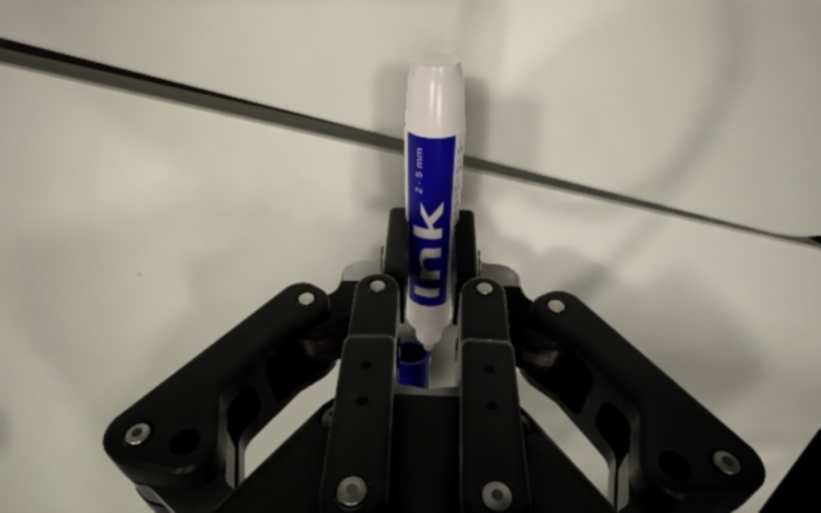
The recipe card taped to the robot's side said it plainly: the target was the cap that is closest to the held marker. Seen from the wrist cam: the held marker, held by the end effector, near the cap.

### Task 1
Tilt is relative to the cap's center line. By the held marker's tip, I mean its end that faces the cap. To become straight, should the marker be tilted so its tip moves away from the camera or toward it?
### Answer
It should be tilted so its tip moves toward the camera.
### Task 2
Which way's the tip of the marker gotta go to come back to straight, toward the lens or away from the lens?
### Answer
Toward
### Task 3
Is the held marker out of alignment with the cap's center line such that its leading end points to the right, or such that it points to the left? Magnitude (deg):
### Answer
0°
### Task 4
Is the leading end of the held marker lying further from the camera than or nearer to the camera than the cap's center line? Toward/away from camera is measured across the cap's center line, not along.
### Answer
Nearer
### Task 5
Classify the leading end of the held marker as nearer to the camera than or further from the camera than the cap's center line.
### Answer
Nearer
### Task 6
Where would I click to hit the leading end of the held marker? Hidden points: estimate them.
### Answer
(428, 347)
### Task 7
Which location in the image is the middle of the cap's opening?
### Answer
(410, 352)
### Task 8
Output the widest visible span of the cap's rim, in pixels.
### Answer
34 px
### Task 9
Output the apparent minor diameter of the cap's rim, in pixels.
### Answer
19 px
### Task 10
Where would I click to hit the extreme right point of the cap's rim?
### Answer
(427, 353)
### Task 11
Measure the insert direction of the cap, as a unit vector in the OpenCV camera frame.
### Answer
[-0.02, 0.92, 0.39]
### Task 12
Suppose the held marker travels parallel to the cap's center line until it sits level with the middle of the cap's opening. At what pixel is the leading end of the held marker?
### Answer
(427, 361)
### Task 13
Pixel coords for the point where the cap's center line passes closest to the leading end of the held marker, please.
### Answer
(410, 337)
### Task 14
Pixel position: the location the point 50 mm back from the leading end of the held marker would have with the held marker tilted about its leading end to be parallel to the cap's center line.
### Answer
(432, 235)
